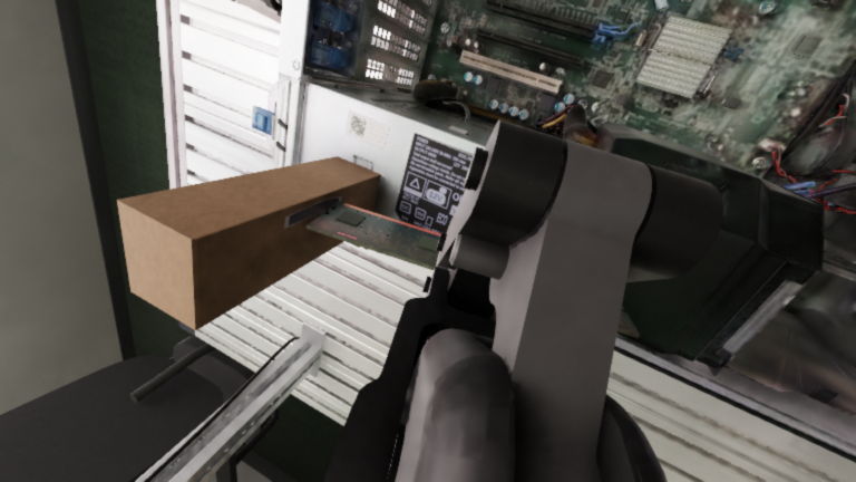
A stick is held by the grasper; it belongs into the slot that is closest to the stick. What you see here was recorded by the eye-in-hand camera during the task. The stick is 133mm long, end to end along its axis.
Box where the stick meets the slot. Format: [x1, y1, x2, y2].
[240, 120, 510, 390]
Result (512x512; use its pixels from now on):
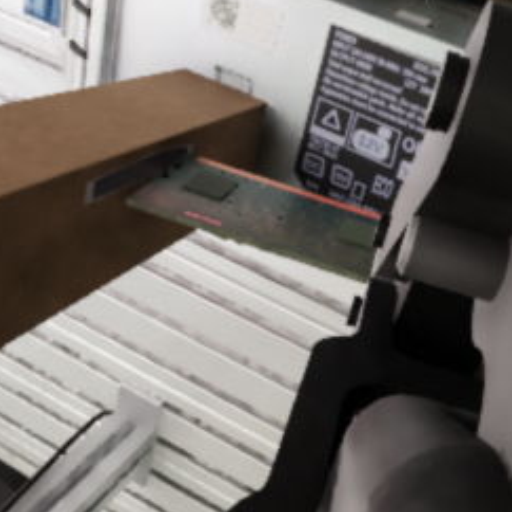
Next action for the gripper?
Tilt the stick's back end 6 deg down in the image and 8 deg toward the camera, pivoting on its leading end. Then slide it straight in.
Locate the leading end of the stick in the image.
(160, 176)
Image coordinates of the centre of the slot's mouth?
(144, 168)
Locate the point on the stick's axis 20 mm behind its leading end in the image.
(242, 203)
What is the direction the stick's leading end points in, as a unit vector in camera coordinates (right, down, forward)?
[-0.95, -0.31, 0.05]
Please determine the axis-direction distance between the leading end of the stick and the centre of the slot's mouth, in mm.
4 mm
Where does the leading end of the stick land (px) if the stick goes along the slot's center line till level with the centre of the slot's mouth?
(144, 169)
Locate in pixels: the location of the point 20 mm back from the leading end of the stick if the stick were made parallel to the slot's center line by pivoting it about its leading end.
(234, 210)
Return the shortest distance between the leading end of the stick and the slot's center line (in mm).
0 mm
